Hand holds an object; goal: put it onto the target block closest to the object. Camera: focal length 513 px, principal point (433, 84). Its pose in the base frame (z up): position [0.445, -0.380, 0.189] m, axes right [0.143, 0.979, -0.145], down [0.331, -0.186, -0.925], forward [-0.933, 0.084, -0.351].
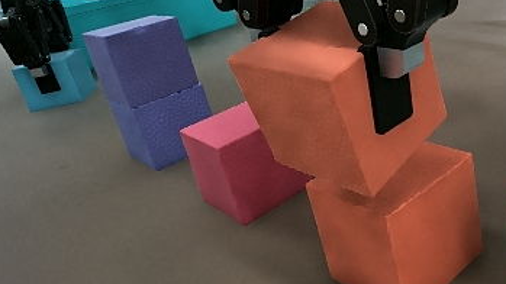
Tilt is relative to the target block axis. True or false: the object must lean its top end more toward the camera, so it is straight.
False
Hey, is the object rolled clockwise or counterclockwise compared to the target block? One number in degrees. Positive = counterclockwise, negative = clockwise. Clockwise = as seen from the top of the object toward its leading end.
6
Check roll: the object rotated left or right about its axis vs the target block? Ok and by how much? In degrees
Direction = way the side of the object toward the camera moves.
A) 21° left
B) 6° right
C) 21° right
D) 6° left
B
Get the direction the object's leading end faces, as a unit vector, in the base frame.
[-0.17, 0.07, -0.98]
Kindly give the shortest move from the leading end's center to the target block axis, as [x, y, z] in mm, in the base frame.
[-9.1, 9.6, 0.0]
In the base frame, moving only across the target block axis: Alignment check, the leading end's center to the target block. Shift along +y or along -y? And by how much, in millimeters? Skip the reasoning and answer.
+y, 10 mm
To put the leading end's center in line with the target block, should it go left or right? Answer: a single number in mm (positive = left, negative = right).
-10
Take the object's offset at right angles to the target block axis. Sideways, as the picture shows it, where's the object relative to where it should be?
Too far left
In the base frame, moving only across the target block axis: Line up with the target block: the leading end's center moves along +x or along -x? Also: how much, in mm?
-x, 9 mm
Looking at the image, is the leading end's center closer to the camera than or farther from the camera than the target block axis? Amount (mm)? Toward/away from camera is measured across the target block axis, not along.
Closer, 9 mm
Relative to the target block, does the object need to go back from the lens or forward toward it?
Back from the lens, 9 mm.
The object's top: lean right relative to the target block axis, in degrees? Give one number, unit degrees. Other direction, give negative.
-5
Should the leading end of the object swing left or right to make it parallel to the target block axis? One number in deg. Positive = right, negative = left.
-5
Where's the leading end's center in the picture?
(362, 140)
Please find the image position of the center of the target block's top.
(389, 167)
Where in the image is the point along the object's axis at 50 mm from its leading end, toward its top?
(332, 49)
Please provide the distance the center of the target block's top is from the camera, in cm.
26.7 cm
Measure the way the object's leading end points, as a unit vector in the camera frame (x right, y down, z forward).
[0.19, 0.84, 0.51]
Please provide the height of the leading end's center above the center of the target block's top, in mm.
22 mm
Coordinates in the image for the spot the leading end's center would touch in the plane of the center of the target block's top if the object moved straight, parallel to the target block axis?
(371, 180)
